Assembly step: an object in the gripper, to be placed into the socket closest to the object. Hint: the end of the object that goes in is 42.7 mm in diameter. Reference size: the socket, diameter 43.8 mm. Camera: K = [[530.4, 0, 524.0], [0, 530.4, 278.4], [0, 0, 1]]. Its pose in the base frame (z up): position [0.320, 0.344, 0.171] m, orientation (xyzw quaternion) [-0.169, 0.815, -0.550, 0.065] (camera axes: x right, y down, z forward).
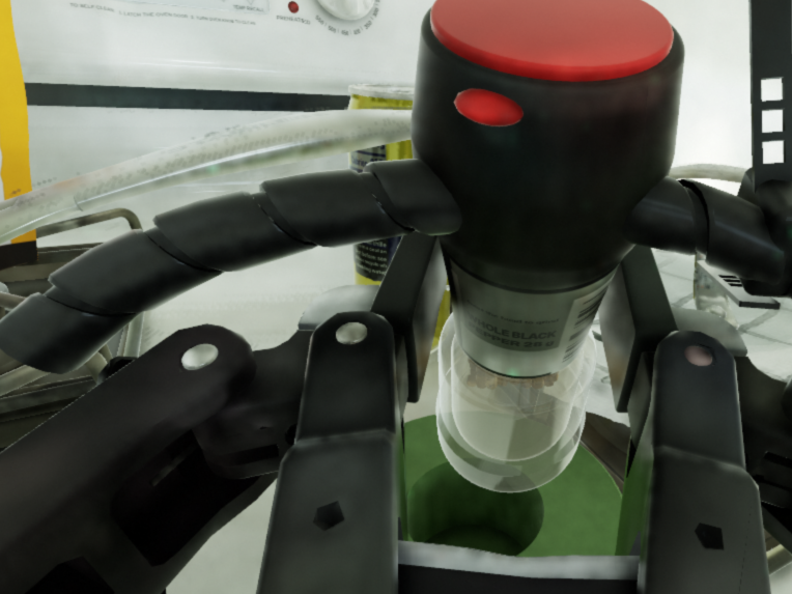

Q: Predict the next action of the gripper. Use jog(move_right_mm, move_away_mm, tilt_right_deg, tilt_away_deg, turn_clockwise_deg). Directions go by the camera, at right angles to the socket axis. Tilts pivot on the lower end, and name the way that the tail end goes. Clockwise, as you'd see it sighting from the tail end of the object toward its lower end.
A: jog(-8.7, -4.4, 0, 24, 0)
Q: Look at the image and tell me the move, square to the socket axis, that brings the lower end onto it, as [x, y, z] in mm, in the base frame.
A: [6.6, 7.2, 0.0]
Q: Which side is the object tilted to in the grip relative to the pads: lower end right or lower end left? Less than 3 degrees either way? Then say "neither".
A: neither
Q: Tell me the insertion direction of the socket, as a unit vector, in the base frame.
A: [0.00, 0.00, -1.00]
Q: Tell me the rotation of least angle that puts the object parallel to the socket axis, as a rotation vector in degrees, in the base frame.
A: [22, 8, 0]
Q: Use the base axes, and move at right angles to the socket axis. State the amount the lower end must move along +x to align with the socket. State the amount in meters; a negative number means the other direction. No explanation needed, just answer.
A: +0.0066
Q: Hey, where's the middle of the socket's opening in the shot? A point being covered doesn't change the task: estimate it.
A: [475, 505]
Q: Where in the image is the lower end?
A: [509, 425]
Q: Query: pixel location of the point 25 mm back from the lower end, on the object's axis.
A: [514, 380]
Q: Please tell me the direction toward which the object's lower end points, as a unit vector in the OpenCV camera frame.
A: [-0.07, 0.68, 0.73]
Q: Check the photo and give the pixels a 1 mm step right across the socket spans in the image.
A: 3.2
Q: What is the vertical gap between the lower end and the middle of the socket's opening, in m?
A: 0.0284
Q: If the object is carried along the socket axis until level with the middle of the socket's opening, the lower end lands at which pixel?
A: [503, 496]
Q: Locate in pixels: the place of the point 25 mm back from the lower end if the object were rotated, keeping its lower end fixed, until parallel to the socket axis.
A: [515, 354]
